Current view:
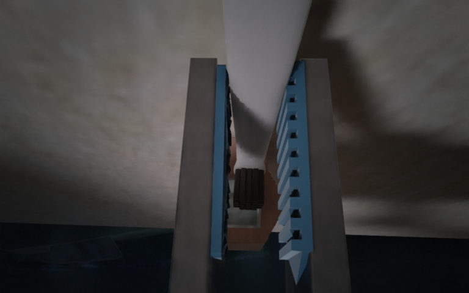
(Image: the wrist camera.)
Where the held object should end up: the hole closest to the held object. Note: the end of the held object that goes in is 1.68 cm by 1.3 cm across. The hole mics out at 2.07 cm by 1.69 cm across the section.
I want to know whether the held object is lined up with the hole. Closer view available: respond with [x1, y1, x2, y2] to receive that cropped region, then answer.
[190, 140, 300, 250]
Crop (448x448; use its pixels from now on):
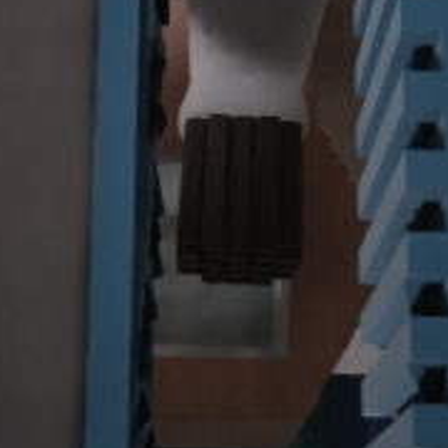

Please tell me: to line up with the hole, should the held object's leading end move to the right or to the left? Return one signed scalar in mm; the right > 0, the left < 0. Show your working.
Leading end at [238, 210], hole at [209, 252]
Gap along the axis ≈ 12.0 mm
Pushed straight in, it lands at [236, 232]
Its miss has a component of 27.2 px to the right
Scale that way ≈ 8.91 px/mm
Offset = 27.2 / 8.91 = 3.1 mm
So: -3.1

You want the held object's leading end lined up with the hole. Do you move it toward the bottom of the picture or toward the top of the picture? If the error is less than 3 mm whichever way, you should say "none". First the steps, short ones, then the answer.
Leading end at [238, 210], hole at [209, 252]
Gap along the axis ≈ 12.0 mm
Pushed straight in, it lands at [236, 232]
Its miss has a component of 19.9 px toward the top of the picture
Scale that way ≈ 8.78 px/mm
Offset = 19.9 / 8.78 = 2.3 mm
So: none

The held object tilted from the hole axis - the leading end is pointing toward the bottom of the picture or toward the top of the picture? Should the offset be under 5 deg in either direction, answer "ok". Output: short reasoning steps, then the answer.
Leading end at [238, 210]
50 mm back along its center line: [252, 70]
If it were straight, that would be at [247, 75]
The difference has a component of 5.1 px toward the top of the picture
At about 12.4 px/mm, that's 5.1 / 12.4 = 0.4 mm
Its tail end leans asin(0.4 / 50) = 0° that way
So: ok

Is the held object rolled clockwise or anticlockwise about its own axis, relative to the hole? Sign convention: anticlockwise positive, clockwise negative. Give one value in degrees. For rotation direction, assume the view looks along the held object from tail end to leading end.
-1

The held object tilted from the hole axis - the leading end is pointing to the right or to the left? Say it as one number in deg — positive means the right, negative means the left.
0

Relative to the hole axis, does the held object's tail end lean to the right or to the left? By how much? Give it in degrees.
0 deg
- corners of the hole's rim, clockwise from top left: [137, 161], [284, 164], [284, 346], [131, 344]
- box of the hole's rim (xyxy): [131, 161, 284, 346]
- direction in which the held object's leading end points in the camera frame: [0.01, 0.32, 0.95]
